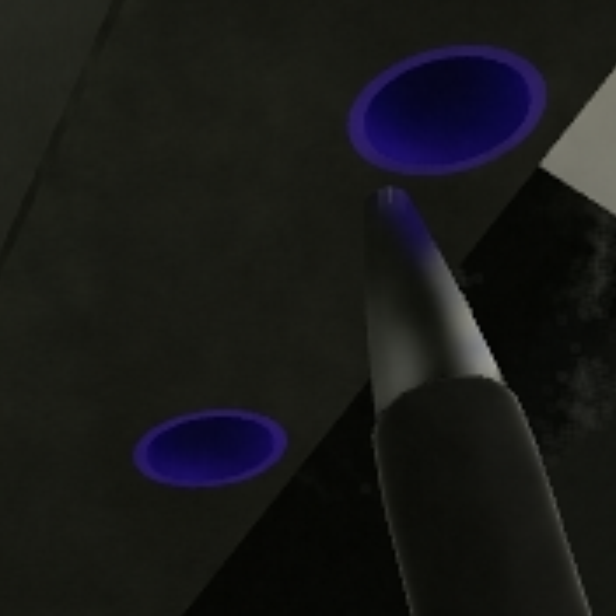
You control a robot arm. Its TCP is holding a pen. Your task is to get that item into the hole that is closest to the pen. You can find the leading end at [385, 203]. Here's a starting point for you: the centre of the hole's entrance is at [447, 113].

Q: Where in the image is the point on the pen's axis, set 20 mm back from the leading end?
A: [448, 429]
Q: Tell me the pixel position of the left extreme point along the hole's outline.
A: [364, 131]
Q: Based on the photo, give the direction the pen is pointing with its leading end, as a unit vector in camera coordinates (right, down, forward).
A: [-0.17, -0.84, 0.51]
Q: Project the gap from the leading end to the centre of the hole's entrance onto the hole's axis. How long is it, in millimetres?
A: 7 mm
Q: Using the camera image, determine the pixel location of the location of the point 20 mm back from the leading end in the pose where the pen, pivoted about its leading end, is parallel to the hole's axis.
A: [430, 445]
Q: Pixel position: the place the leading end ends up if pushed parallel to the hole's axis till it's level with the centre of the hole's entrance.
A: [371, 129]
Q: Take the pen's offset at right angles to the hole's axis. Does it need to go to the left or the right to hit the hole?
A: right
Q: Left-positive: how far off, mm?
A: 6 mm
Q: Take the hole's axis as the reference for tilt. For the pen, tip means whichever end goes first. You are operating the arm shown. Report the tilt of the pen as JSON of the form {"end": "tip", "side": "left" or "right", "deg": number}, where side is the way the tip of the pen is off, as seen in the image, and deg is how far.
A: {"end": "tip", "side": "left", "deg": 4}
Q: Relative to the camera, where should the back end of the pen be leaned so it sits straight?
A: Away from the camera
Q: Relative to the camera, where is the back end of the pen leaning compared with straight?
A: Toward the camera
